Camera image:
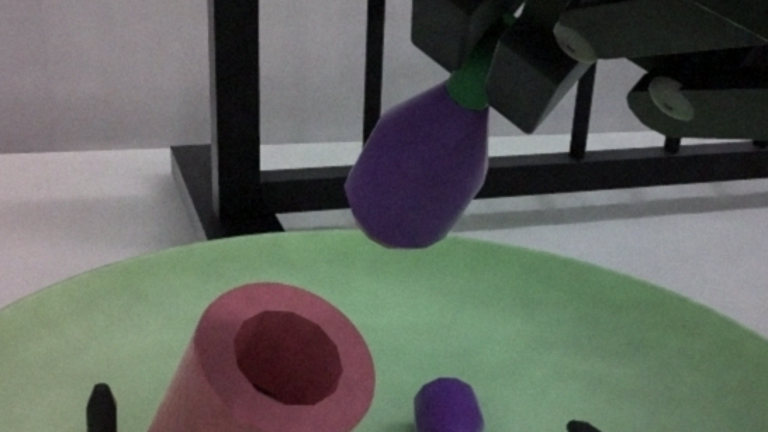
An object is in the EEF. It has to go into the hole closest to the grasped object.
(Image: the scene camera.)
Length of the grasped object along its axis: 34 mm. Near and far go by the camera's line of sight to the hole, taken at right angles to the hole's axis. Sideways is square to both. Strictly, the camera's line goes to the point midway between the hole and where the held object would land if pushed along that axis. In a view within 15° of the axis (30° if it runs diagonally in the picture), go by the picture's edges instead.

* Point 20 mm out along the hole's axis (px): [338, 274]
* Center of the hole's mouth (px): [289, 356]
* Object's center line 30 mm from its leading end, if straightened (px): [493, 47]
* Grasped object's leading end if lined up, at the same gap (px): [361, 235]
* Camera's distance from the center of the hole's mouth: 14.8 cm
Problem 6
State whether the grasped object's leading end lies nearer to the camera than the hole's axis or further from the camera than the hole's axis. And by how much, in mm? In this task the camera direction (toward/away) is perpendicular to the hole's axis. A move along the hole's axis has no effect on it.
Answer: Further, 5.5 mm
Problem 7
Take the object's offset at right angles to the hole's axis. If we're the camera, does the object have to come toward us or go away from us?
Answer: toward us
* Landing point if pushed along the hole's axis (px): [313, 339]
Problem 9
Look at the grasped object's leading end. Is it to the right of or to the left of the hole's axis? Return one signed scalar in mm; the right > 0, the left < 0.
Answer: +1.9
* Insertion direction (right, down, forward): [-0.38, 0.63, 0.68]
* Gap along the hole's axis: 28.0 mm
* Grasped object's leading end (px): [387, 220]
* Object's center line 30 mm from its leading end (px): [495, 49]
